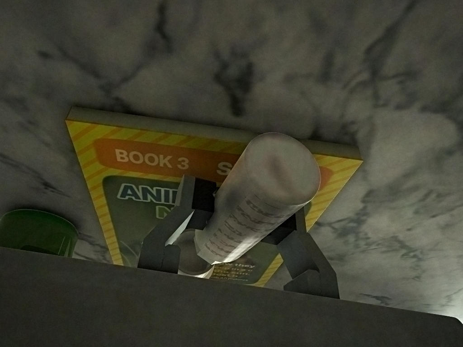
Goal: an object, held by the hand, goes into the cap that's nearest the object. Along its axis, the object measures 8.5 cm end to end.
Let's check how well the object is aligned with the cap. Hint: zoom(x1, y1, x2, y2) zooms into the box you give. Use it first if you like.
zoom(100, 130, 300, 330)
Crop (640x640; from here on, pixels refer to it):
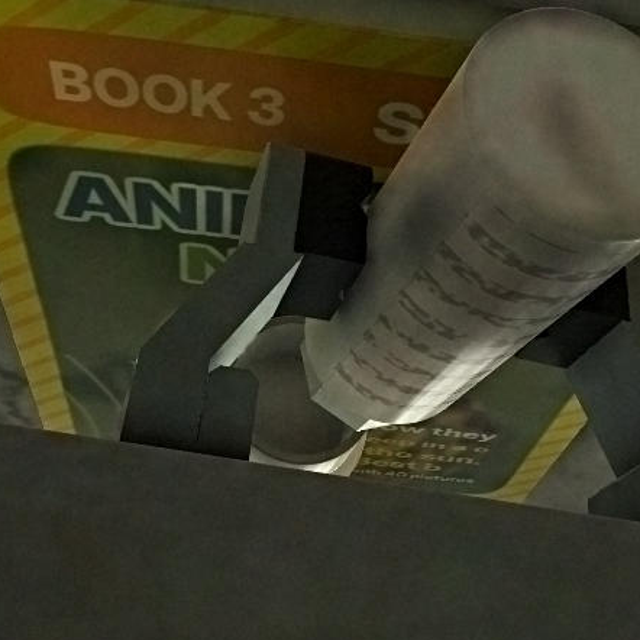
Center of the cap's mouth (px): x=300, y=386
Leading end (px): x=367, y=362
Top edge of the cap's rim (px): x=305, y=324
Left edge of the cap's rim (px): x=231, y=376
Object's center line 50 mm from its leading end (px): x=473, y=245
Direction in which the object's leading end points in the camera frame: [-0.32, 0.48, 0.81]
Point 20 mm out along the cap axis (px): x=330, y=338
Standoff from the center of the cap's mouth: 16.8 mm
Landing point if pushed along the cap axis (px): x=339, y=400
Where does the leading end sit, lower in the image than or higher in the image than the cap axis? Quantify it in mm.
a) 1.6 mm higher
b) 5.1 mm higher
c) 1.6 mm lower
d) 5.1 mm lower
c
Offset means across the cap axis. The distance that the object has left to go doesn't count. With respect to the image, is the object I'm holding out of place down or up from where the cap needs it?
down
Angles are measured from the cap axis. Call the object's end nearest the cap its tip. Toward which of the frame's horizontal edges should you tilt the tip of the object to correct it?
Toward the bottom edge
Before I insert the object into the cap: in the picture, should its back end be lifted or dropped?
Lifted
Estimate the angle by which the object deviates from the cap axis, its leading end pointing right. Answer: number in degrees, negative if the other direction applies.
1
